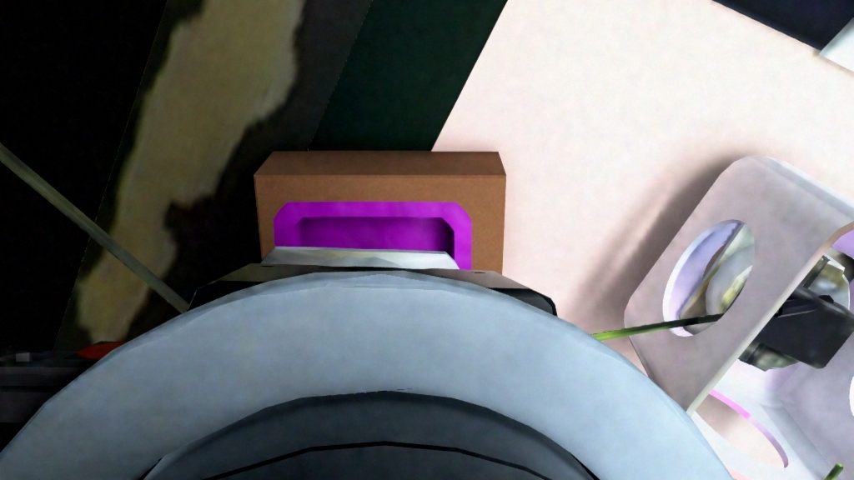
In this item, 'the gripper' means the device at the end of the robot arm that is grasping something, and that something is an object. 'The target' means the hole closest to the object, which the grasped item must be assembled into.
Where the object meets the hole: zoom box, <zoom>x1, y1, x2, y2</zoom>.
<zoom>90, 50, 520, 480</zoom>
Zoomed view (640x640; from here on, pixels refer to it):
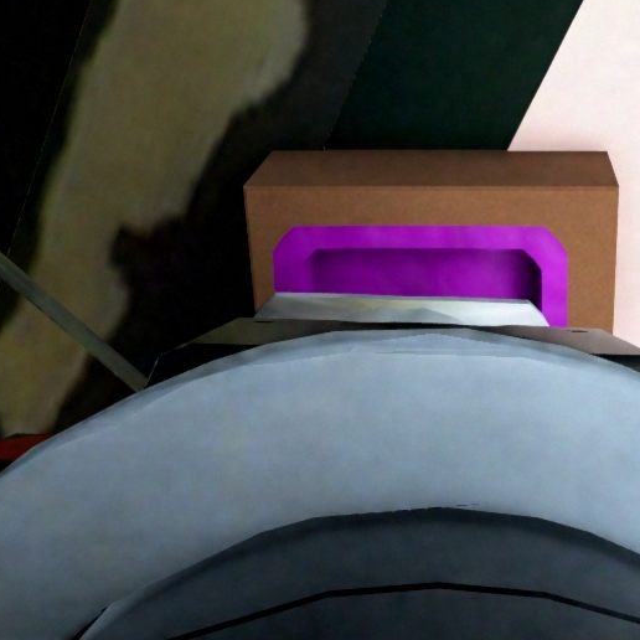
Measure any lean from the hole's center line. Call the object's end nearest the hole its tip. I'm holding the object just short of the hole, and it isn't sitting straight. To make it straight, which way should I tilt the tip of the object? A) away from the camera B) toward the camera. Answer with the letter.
B
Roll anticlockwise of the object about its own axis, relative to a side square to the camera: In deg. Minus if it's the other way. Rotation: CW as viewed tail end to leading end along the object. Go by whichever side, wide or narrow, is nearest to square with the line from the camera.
1
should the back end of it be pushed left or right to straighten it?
left
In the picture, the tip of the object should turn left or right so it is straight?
right
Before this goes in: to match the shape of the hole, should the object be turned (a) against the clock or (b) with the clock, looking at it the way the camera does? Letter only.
a
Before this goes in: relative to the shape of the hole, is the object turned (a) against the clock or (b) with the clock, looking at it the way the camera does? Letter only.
b
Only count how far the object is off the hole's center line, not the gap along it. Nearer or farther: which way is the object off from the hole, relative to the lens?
Nearer
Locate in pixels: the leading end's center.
(400, 416)
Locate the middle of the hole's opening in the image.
(422, 352)
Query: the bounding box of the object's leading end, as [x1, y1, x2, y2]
[251, 287, 552, 531]
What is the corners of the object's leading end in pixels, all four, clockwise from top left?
(251, 287), (552, 296), (533, 531), (257, 528)
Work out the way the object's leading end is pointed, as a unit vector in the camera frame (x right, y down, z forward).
[-0.07, -0.36, 0.93]
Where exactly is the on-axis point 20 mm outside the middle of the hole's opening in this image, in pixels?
(415, 395)
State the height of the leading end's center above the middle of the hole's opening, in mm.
44.0 mm
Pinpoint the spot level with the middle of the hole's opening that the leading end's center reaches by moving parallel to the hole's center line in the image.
(419, 318)
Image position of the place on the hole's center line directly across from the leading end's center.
(404, 456)
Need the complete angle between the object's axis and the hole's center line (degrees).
4°
